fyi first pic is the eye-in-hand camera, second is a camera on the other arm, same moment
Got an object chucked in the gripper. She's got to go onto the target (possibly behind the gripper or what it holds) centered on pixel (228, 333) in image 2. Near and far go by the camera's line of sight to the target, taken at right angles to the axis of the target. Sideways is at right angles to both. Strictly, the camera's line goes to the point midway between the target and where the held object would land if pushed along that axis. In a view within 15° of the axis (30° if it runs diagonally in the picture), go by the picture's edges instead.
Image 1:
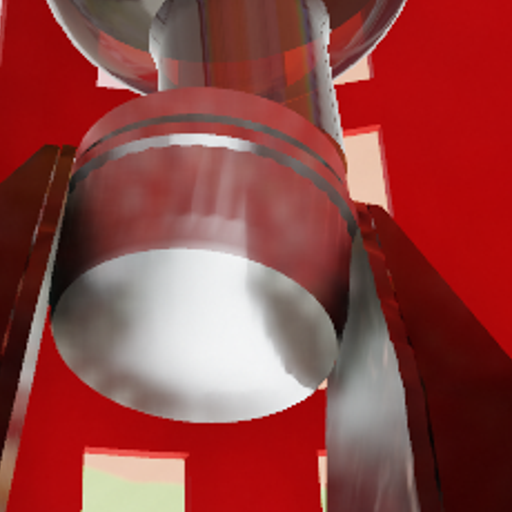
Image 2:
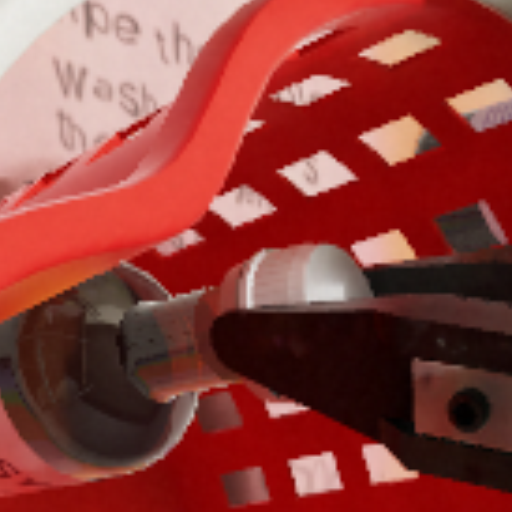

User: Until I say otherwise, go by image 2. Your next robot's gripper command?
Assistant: Tilt the object's tail end 8° towards the camera, pivoting on its leading end. Shift the object 4.4 mm towards the camera. Then push it straight on.
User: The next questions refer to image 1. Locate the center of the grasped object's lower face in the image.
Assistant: [209, 182]
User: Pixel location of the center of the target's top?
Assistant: [255, 177]
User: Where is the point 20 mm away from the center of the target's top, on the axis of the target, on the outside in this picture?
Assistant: [280, 391]
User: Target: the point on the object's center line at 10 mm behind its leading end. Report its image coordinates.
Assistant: [199, 284]
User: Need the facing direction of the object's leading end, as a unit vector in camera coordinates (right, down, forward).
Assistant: [0.11, -0.71, 0.70]
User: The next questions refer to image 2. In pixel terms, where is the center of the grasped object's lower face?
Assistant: [260, 333]
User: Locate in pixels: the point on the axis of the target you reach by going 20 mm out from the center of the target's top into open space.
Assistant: [330, 311]
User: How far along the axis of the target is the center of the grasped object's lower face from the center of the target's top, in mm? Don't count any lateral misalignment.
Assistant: 2.4 mm
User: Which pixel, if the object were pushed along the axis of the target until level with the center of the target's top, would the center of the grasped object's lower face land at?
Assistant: [249, 336]
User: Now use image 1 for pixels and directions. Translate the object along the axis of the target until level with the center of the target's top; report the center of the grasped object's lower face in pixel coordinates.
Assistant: [207, 159]
